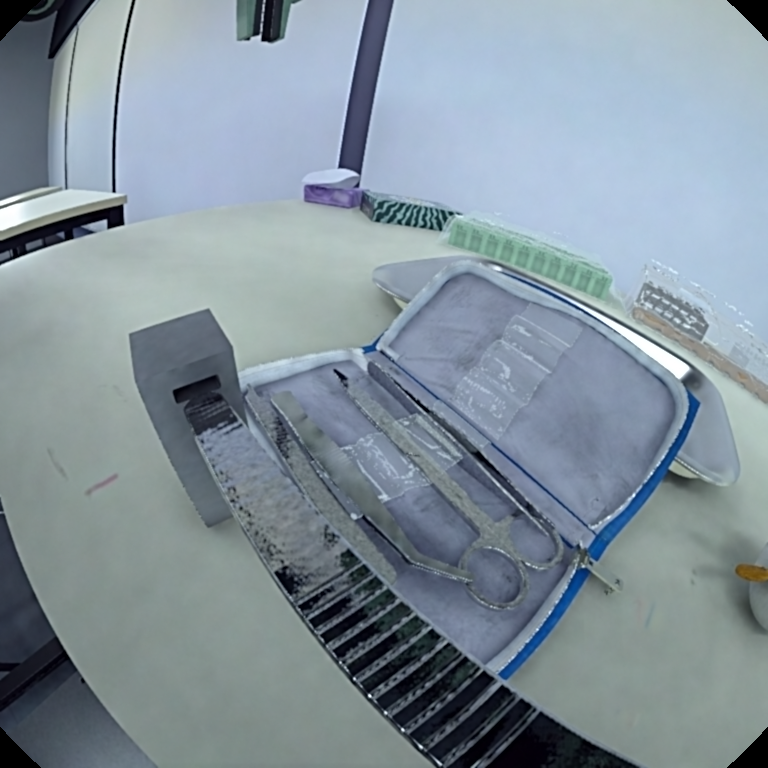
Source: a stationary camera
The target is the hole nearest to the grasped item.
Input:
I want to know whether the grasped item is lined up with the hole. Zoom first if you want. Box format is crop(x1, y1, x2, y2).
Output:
crop(90, 330, 280, 520)
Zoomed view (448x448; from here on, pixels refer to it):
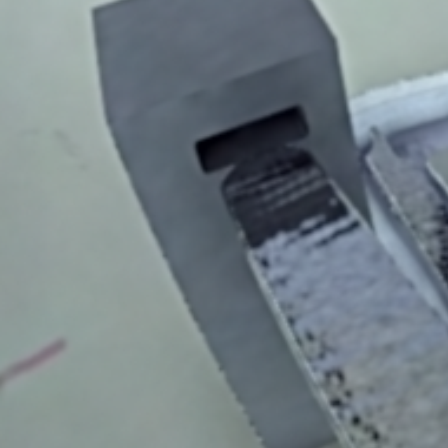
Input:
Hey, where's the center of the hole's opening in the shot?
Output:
(252, 139)
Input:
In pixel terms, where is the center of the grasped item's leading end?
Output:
(259, 162)
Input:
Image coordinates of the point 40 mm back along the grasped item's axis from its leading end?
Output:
(384, 363)
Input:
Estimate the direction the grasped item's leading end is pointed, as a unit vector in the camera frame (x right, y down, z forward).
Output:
[-0.62, -0.27, 0.73]
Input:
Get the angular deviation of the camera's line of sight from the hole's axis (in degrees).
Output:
36.9°
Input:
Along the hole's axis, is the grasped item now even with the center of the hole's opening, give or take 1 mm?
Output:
yes
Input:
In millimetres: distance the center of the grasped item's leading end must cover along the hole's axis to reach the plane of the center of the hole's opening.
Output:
1 mm
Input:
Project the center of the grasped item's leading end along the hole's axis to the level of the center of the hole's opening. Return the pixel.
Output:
(257, 158)
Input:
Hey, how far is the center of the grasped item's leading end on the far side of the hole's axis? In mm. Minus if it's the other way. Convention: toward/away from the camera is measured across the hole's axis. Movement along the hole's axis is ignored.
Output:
2
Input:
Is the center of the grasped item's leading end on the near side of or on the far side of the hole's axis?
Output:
far side
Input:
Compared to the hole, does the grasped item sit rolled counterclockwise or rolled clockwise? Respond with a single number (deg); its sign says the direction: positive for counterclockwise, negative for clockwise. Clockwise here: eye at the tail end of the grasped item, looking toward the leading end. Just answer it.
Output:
2.5
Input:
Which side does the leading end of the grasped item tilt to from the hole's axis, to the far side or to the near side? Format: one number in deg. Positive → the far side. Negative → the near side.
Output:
17.7
